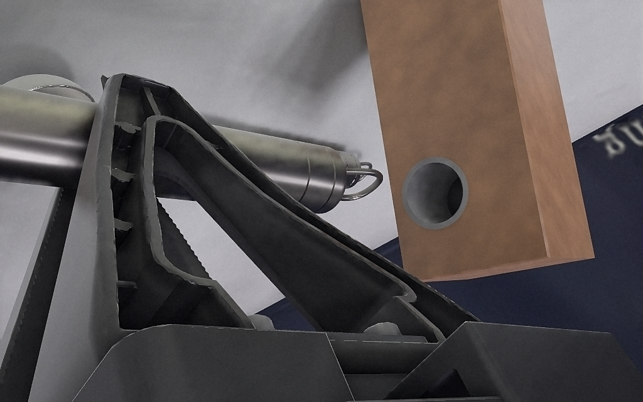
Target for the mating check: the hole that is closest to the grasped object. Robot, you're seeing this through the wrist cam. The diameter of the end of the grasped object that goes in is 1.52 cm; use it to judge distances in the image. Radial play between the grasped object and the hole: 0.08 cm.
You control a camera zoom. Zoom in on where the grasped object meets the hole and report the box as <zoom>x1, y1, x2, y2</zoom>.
<zoom>220, 30, 550, 360</zoom>
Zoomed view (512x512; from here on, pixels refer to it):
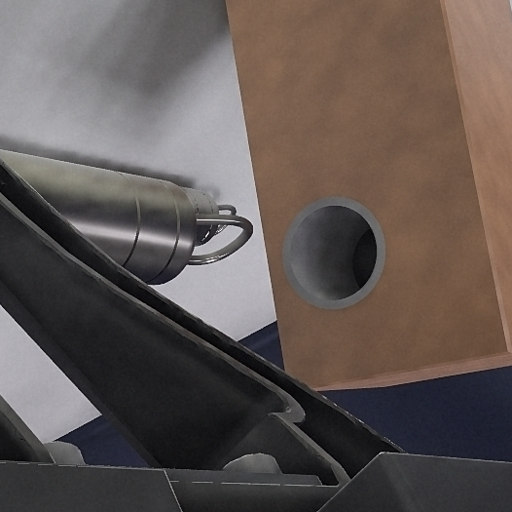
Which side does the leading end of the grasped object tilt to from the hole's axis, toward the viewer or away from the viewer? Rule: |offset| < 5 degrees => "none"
toward
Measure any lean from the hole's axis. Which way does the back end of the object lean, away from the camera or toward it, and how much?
Away from the camera, 12.6 degrees.
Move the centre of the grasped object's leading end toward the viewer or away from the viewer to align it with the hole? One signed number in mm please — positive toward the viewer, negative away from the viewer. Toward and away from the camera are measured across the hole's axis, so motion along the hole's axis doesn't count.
0.7
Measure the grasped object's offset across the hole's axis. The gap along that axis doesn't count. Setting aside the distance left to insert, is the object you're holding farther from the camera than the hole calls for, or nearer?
Farther
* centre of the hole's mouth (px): (332, 252)
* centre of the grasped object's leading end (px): (240, 244)
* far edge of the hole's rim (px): (290, 246)
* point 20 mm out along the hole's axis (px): (279, 244)
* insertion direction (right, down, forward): [0.55, 0.06, 0.83]
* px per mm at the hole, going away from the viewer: 5.2
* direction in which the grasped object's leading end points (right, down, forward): [0.72, 0.09, 0.69]
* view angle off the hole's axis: 25.6 degrees
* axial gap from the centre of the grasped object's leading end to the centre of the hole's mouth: 31.4 mm
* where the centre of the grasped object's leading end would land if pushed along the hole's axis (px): (328, 258)
